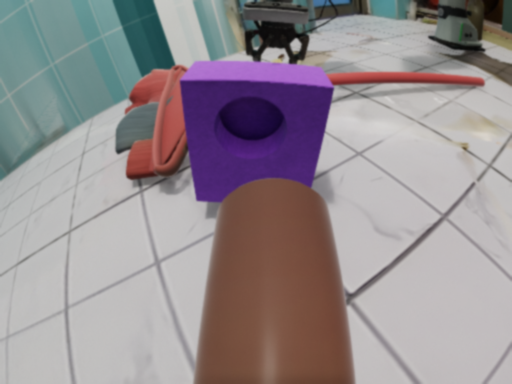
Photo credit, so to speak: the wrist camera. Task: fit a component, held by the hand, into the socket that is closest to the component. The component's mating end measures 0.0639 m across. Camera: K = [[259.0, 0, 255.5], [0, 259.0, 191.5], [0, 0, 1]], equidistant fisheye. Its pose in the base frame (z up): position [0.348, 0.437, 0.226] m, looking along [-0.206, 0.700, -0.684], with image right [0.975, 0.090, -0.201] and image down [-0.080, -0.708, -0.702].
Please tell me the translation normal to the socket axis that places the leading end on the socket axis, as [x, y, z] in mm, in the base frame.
[-17.9, -1.2, -1.2]
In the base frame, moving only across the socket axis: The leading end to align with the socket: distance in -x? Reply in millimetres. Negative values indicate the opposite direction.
18
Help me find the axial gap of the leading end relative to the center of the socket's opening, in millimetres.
105 mm
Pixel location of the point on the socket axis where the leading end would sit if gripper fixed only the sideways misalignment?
(243, 222)
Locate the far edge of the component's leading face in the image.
(270, 247)
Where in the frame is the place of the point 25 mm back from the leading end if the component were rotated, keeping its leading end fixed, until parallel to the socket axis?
(274, 254)
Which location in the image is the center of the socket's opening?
(250, 129)
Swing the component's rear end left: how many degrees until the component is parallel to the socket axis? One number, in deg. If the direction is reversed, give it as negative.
0
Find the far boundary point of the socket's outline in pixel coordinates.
(250, 158)
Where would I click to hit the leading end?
(273, 217)
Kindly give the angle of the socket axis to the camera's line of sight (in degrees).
31 degrees
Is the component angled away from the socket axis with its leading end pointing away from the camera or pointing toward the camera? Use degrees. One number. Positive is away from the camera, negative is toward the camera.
1
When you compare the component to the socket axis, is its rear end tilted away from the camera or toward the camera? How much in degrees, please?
Toward, 1 degree
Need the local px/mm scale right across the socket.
1.1
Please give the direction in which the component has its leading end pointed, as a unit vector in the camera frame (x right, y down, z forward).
[0.03, -0.69, 0.72]
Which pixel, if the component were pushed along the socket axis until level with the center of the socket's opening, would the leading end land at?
(269, 125)
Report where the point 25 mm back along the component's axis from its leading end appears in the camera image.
(273, 254)
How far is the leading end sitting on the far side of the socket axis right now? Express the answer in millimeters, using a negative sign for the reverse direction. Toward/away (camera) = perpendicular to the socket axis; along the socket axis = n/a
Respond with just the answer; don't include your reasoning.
-5
